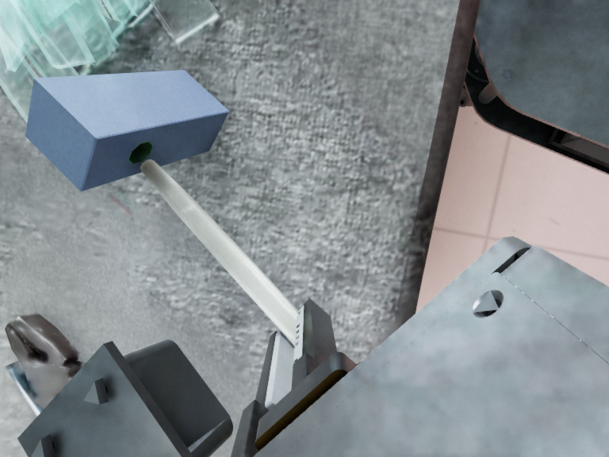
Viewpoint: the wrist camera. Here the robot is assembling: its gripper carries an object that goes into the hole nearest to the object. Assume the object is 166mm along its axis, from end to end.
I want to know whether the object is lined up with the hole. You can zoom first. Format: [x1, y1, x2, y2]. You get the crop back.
[90, 120, 190, 220]
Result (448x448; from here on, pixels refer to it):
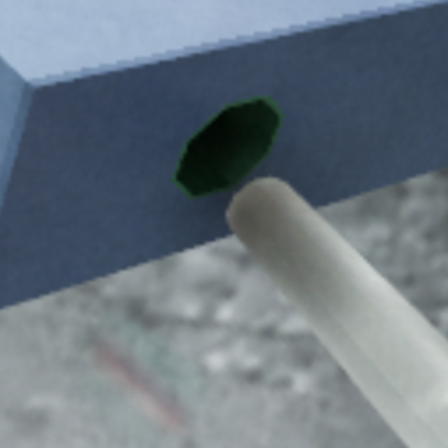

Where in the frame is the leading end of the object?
(252, 199)

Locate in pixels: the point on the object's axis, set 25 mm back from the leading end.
(416, 379)

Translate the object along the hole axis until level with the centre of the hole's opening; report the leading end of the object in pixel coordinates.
(245, 192)

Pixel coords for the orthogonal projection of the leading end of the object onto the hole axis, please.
(237, 155)

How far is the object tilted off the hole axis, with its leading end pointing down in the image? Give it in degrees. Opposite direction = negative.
-3

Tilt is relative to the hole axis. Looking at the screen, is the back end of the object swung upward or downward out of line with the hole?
downward

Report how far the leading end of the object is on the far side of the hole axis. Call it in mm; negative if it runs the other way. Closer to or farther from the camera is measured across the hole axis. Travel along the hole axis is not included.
8.2

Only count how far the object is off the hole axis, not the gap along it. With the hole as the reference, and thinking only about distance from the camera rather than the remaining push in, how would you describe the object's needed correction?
Closer to the camera

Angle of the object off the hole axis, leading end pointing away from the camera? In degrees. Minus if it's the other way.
2

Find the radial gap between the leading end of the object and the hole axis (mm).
8.4 mm
